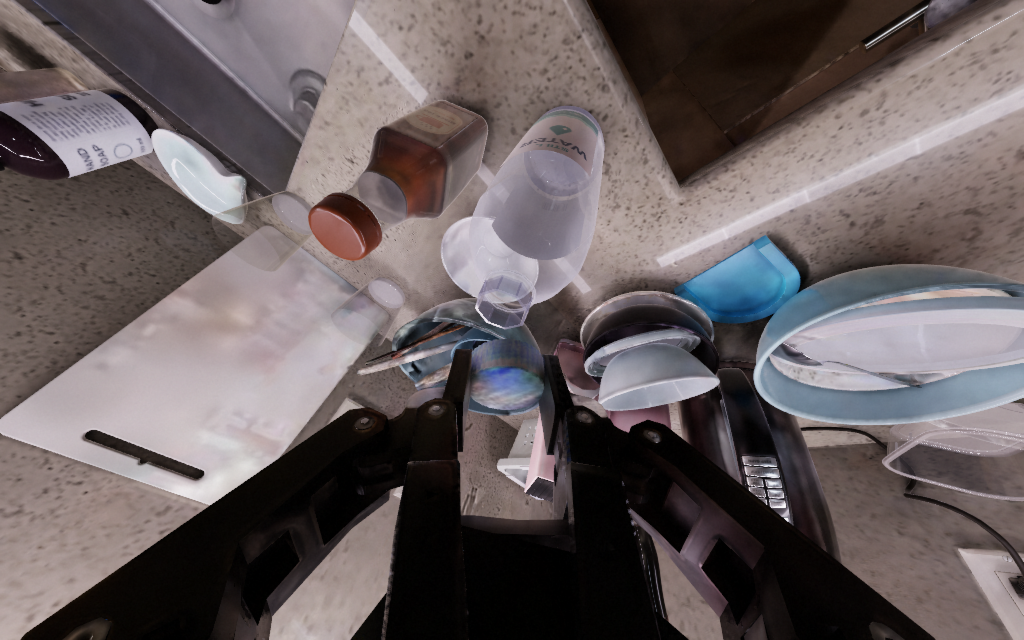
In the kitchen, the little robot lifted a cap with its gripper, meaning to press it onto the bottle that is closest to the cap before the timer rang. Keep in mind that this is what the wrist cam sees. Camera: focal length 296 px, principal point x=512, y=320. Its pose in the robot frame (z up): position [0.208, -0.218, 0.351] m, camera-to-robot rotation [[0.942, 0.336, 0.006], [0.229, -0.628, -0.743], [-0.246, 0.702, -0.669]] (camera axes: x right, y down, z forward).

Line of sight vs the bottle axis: 47.0°
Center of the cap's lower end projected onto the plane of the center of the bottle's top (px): x=520, y=320

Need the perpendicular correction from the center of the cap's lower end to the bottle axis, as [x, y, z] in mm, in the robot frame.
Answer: [-10.7, 2.2, 0.0]
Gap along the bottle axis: 27.2 mm

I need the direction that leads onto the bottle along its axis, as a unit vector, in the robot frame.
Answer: [0.00, 0.00, -1.00]

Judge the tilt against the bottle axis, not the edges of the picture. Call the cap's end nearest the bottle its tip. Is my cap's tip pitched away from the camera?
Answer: Yes.

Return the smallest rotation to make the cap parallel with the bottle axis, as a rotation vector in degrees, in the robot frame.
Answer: [6, -13, 0]
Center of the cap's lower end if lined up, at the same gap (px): x=484, y=352
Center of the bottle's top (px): x=501, y=310

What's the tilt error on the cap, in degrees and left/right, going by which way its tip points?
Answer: 12.9° left

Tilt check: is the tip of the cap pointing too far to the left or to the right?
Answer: left

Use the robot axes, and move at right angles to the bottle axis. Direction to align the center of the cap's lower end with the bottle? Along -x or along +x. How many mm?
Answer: 10.7 mm -x
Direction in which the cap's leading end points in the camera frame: [0.01, -0.69, 0.72]
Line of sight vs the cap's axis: 52.3°
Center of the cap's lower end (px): x=506, y=363
